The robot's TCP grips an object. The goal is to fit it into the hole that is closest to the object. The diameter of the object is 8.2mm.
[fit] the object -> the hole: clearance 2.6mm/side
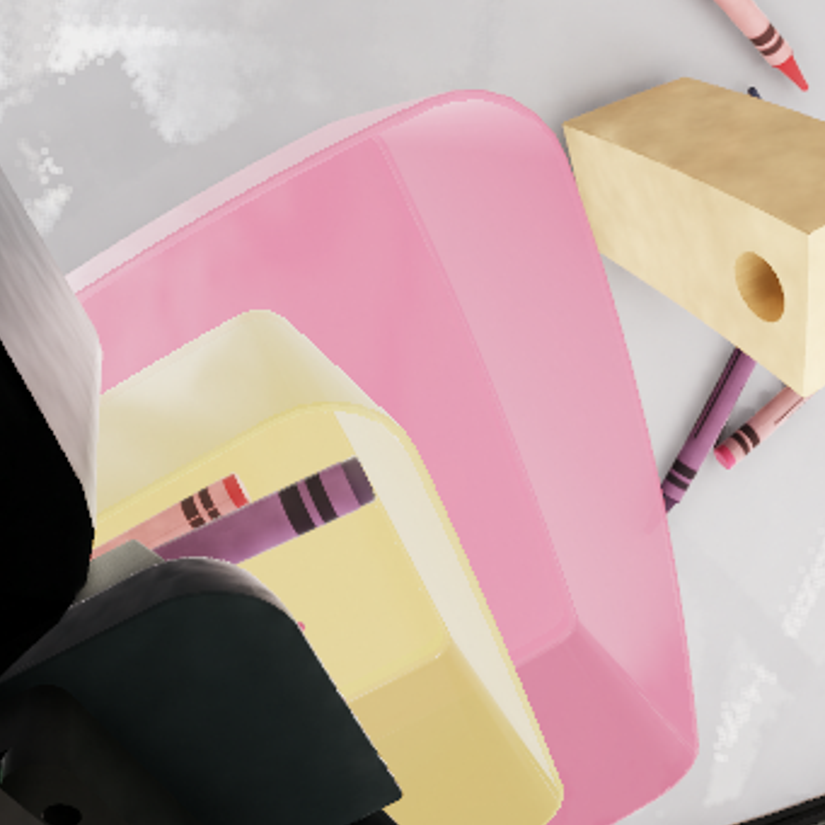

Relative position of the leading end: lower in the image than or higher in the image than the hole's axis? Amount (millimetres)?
2.1 mm higher
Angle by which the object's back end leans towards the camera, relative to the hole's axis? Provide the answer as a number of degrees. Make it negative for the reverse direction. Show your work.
If it were straight, the object would be seen about 89° from end-on
It's seen about 90° from end-on
Its back end leans 90 - 89 = 1° further from the camera, so its leading end points nearer to the camera
Answer: -1
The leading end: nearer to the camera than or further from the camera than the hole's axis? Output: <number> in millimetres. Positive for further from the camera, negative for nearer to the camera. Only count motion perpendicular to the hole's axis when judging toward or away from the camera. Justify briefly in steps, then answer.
Leading end at (367, 476), hole at (759, 287)
Gap along the axis ≈ 77.9 mm
Pushed straight in, it lands at (743, 282)
Its miss has a component of 11.2 px further from the camera
Scale that way ≈ 2.97 px/mm
Offset = 11.2 / 2.97 = 3.8 mm
Answer: 3.8
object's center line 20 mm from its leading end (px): (255, 528)
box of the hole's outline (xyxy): [734, 251, 784, 322]
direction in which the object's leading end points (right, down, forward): [0.90, -0.42, -0.11]
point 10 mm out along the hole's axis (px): (719, 308)
